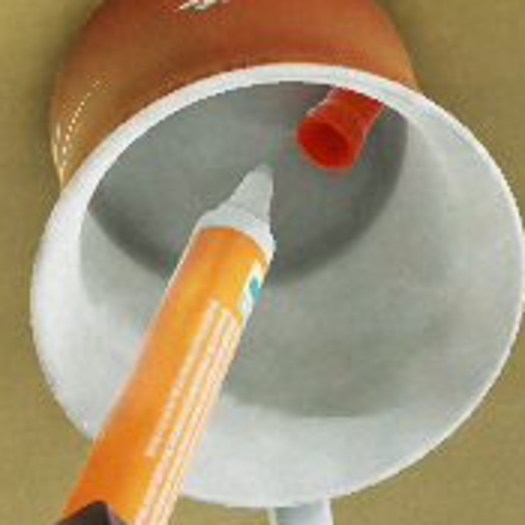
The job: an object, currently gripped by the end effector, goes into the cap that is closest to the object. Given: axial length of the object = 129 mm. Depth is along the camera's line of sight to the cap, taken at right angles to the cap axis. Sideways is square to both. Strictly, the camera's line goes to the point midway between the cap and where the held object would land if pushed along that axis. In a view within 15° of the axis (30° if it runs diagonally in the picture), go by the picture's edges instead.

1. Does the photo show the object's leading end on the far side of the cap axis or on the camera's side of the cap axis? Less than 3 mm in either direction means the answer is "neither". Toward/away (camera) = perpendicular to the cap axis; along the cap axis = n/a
neither
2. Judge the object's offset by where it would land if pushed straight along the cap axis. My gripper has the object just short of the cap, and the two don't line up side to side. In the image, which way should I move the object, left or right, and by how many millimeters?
Right, 7.2 mm
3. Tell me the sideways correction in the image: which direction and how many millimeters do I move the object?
Right, 7.2 mm
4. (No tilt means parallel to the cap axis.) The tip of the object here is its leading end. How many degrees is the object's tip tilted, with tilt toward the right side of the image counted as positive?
-9°
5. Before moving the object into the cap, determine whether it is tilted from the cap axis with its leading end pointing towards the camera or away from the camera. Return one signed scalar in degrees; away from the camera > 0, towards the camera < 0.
12
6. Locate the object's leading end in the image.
(265, 169)
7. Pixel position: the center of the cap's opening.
(324, 143)
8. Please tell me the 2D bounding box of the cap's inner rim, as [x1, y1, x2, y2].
[300, 121, 350, 166]
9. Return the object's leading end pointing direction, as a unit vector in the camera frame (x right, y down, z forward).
[0.20, -0.61, 0.76]
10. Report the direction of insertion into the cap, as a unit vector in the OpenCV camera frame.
[0.43, -0.64, 0.64]
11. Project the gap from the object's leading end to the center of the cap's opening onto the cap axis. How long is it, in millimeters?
16.8 mm
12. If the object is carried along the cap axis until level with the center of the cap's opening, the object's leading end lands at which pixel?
(300, 124)
